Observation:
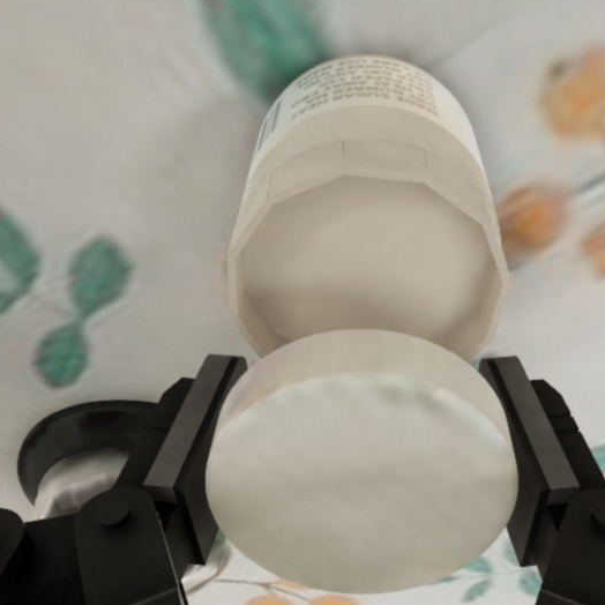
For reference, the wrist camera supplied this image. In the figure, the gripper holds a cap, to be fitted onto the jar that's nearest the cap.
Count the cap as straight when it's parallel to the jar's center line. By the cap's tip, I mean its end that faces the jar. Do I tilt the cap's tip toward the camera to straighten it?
Yes.
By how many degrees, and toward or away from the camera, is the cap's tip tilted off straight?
7 degrees, away from the camera.
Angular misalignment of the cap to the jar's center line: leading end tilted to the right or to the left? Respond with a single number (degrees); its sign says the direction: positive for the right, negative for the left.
0
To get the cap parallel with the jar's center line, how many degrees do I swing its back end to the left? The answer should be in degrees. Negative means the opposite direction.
0
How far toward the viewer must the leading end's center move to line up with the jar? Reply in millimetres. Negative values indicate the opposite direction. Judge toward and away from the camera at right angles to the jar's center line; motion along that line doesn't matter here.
27.4
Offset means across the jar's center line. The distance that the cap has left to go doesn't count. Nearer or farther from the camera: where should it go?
nearer
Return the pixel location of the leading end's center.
(363, 452)
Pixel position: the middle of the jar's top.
(368, 300)
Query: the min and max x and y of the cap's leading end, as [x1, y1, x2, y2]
[216, 328, 508, 547]
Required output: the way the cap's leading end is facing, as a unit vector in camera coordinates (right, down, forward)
[-0.01, -0.61, 0.79]
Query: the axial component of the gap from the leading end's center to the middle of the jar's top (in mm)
10.8 mm
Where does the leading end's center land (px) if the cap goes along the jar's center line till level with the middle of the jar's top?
(363, 411)
